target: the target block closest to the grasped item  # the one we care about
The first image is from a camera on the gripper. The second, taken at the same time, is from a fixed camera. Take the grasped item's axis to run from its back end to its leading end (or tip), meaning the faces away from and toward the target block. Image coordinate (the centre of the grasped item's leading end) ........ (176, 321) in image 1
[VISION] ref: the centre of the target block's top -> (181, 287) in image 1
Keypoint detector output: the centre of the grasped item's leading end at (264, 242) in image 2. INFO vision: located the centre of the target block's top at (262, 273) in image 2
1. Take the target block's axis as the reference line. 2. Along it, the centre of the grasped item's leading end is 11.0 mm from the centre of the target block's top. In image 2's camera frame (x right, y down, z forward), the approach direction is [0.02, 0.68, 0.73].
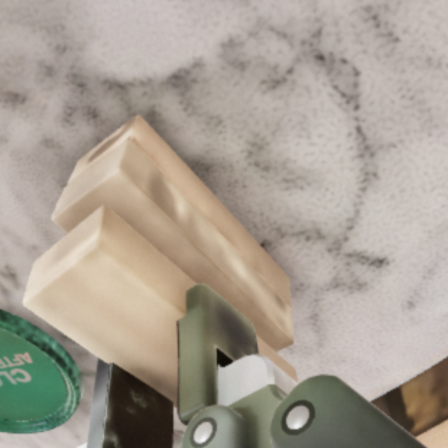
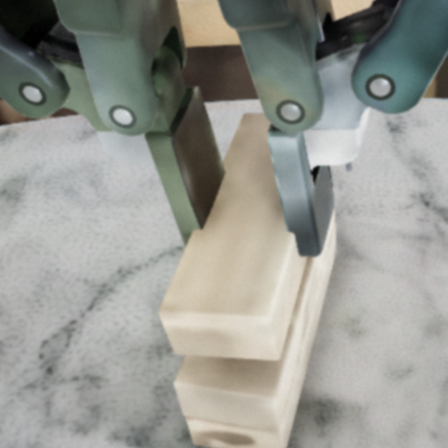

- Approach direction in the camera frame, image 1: [0.07, -0.67, 0.74]
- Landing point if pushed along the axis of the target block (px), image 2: (267, 271)

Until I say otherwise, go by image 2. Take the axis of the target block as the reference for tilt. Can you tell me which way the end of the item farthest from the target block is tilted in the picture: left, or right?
Left

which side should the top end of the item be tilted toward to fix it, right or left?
right

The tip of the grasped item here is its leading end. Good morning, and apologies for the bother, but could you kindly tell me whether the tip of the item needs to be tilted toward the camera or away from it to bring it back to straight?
Away

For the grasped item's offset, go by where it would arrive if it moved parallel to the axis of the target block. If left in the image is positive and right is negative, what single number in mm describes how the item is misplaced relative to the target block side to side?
-1.5 mm
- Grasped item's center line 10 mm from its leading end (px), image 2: (257, 213)
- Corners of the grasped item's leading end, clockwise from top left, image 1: (32, 262), (104, 201), (296, 368), (228, 404)
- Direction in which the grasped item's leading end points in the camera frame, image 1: [-0.04, -0.64, 0.77]
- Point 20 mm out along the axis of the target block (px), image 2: (255, 220)
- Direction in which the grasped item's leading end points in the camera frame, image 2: [0.12, 0.72, 0.69]
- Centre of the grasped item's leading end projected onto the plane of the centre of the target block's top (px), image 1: (180, 291)
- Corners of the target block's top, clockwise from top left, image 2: (252, 175), (335, 184), (275, 401), (170, 385)

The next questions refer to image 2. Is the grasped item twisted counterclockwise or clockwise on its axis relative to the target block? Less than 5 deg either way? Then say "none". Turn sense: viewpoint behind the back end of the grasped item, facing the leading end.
none
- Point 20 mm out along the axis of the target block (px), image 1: (174, 344)
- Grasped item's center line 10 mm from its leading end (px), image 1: (177, 350)
